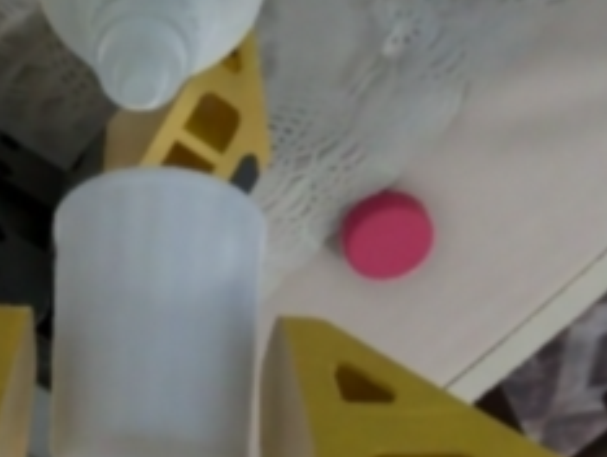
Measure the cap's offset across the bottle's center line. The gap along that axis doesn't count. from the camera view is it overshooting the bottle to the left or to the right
to the right

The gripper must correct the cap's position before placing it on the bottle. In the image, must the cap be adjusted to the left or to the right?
To the left

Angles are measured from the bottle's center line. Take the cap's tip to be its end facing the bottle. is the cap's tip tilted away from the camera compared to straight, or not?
no
